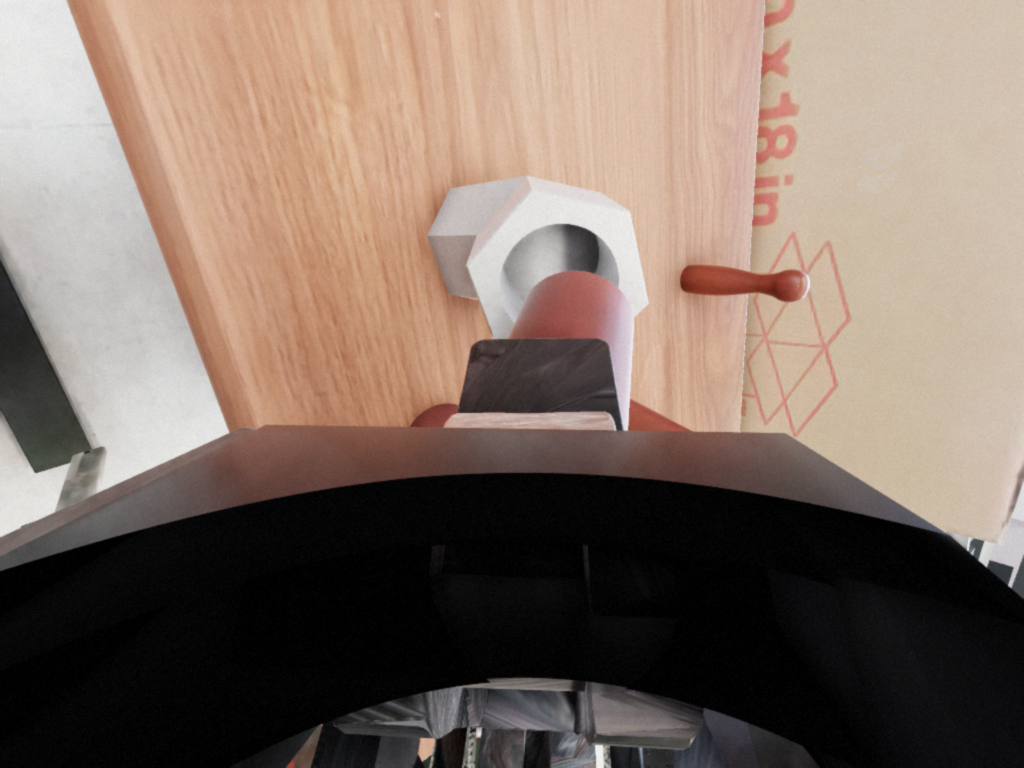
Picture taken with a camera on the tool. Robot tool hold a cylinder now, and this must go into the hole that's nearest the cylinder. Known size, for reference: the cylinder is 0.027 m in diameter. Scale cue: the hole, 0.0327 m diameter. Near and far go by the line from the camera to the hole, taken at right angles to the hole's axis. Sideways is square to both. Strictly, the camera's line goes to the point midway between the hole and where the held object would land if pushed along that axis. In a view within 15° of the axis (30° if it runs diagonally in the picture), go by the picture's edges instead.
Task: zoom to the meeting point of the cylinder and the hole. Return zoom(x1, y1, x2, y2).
zoom(430, 170, 700, 440)
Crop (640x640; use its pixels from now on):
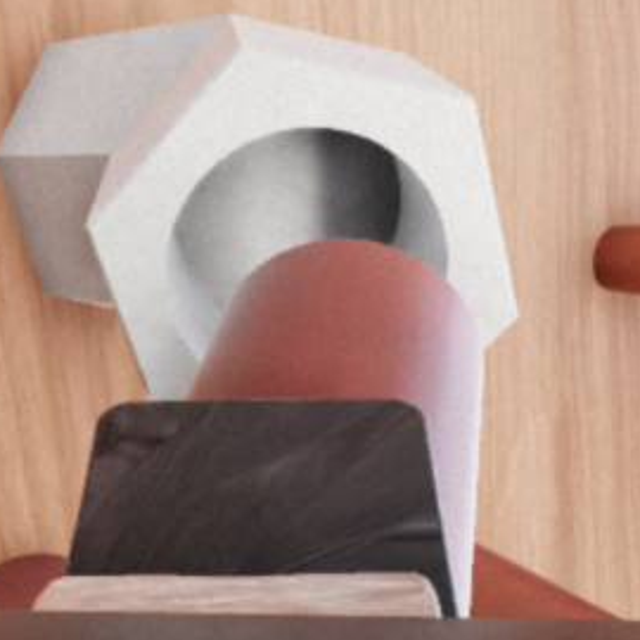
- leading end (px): (346, 361)
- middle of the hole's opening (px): (306, 273)
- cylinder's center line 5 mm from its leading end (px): (340, 387)
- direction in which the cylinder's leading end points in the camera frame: [0.22, -0.60, 0.77]
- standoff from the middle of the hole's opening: 20.3 mm
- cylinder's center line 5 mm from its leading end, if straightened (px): (352, 379)
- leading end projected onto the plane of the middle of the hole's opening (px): (326, 301)

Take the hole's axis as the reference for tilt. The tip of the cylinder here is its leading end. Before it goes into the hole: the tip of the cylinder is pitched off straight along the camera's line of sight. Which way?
Toward the lens

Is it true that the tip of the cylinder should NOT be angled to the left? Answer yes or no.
no

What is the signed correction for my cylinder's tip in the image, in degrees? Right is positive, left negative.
-16°

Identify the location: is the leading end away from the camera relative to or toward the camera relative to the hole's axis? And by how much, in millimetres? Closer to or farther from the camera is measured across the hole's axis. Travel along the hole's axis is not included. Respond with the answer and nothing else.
away, 4.0 mm
